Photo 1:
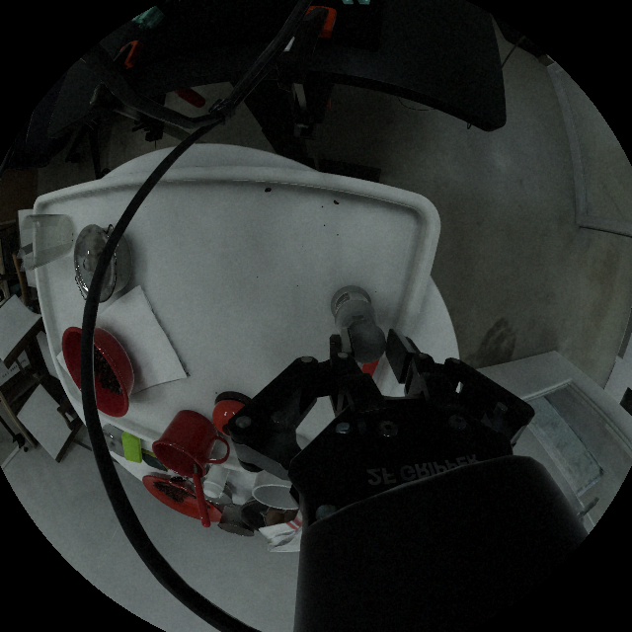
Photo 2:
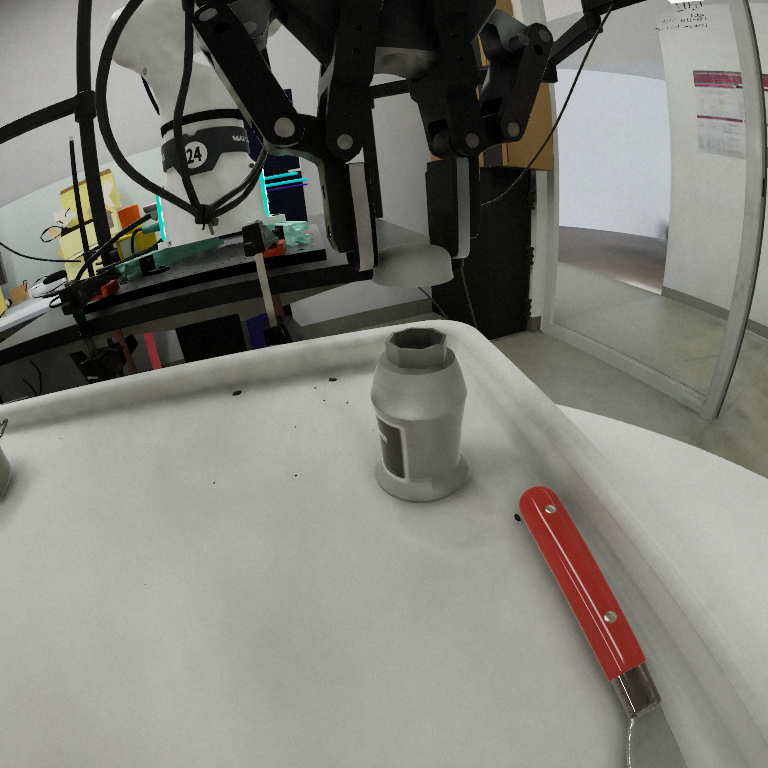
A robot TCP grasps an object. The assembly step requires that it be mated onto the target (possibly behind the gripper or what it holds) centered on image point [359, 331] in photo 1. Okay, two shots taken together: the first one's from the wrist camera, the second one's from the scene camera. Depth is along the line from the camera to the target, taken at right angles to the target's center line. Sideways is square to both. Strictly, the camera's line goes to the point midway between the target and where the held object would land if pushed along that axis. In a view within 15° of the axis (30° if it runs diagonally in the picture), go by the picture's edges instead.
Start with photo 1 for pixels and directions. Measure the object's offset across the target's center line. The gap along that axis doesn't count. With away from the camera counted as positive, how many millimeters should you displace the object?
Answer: 1.7 mm

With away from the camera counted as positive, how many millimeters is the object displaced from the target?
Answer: -1.7 mm

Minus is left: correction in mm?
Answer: -1.7 mm

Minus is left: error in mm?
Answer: 1.7 mm

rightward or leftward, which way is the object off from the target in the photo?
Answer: rightward
